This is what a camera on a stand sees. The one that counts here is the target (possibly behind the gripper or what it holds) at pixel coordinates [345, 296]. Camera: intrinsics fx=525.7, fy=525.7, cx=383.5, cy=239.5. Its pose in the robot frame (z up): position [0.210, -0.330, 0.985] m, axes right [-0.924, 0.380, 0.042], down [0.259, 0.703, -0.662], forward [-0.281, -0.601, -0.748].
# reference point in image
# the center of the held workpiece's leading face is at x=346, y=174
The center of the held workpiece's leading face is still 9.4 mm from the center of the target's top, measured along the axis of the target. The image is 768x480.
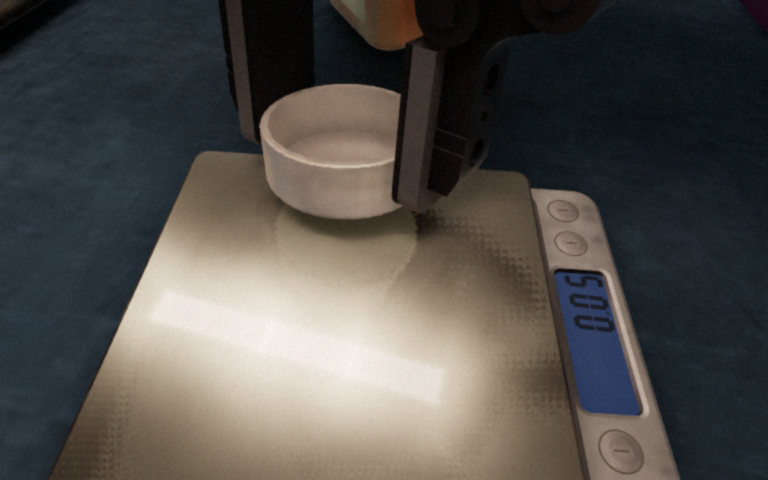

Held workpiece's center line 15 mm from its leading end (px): x=345, y=122
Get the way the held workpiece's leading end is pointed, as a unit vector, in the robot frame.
[0.03, 0.12, -0.99]
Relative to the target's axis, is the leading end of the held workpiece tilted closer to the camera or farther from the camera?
Closer
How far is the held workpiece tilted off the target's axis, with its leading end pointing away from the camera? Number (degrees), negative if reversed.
-7
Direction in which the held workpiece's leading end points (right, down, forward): [-0.03, 0.75, 0.66]
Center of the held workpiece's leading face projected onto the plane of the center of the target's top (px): x=346, y=200
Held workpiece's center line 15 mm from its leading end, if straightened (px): x=345, y=126
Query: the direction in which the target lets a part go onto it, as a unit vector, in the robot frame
[0.00, 0.00, -1.00]
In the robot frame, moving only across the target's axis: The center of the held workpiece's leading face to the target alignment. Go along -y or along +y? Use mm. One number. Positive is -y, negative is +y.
-30.1
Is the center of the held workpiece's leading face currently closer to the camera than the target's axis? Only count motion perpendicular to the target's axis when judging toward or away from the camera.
No
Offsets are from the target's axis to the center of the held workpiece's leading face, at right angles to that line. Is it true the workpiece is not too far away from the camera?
No
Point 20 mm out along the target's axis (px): x=343, y=239
